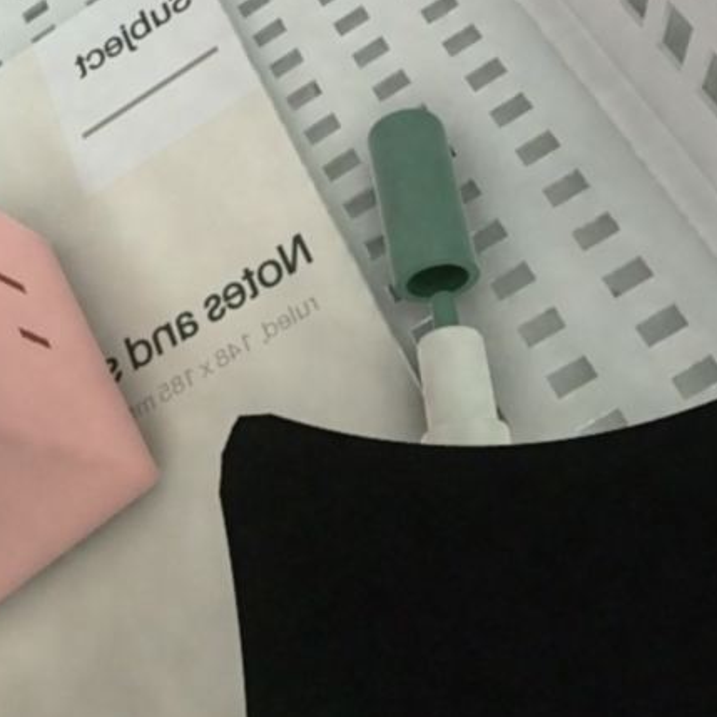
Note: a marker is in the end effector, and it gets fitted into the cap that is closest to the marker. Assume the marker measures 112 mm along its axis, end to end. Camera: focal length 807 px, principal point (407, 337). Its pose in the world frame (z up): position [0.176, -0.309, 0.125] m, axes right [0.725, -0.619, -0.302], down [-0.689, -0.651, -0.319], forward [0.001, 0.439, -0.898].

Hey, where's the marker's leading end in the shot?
(441, 293)

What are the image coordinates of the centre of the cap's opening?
(437, 281)

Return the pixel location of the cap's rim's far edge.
(440, 296)

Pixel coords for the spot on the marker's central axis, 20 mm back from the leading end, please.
(461, 413)

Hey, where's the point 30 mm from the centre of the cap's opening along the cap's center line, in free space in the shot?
(477, 463)

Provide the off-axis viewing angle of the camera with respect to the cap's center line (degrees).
62 degrees

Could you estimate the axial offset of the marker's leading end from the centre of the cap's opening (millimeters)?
3.4 mm

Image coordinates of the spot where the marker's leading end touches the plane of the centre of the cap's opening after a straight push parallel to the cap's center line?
(437, 274)

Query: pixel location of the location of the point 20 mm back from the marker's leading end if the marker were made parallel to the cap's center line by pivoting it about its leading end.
(468, 415)

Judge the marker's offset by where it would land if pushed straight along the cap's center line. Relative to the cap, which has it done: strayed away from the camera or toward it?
toward

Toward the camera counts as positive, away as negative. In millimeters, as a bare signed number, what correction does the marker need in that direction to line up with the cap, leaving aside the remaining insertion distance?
-2.3

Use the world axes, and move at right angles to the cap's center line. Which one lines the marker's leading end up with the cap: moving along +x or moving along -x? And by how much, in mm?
-x, 0.6 mm

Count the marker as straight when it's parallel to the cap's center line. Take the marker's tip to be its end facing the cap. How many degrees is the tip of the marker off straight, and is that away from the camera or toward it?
3°, away from the camera

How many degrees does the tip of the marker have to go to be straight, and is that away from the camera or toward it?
3°, toward the camera

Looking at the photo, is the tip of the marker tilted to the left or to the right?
To the right.

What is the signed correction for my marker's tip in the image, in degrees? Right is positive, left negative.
-3°

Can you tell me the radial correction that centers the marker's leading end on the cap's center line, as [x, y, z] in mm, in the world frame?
[-0.6, 0.2, -2.2]

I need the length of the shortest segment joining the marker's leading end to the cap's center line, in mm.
2.3 mm
